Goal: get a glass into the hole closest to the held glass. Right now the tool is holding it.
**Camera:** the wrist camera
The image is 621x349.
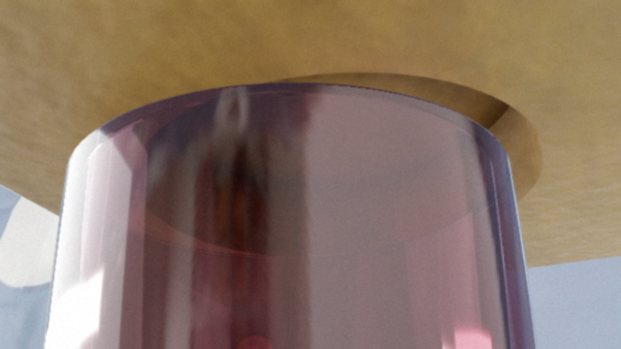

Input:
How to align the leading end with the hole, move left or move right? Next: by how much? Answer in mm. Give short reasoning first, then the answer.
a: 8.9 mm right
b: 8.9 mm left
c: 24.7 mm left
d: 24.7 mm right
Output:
Leading end at (291, 197), hole at (338, 191)
Gap along the axis ≈ 5.1 mm
Pushed straight in, it lands at (290, 172)
Its miss has a component of 46.6 px left
Scale that way ≈ 5.25 px/mm
Offset = 46.6 / 5.25 = 8.9 mm
So: a
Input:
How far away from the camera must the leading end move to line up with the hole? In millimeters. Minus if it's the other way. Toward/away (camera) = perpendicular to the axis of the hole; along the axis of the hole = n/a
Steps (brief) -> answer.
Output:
Leading end at (291, 197), hole at (338, 191)
Gap along the axis ≈ 5.1 mm
Pushed straight in, it lands at (290, 172)
Its miss has a component of 21.1 px toward the camera
Scale that way ≈ 2.34 px/mm
Offset = 21.1 / 2.34 = 9.0 mm
So: 9.0
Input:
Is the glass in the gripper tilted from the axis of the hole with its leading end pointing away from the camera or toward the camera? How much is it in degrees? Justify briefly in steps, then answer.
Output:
If it were straight, the glass would be seen about 65° from end-on
It's seen about 68° from end-on
Its back end leans 68 - 65 = 3° away from the camera, so its leading end points toward the camera
So: 3 degrees toward
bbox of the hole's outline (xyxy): [134, 72, 544, 258]
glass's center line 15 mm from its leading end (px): (292, 278)
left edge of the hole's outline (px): (141, 199)
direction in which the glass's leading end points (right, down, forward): [-0.02, -0.91, 0.41]
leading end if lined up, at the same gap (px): (339, 215)
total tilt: 3 degrees
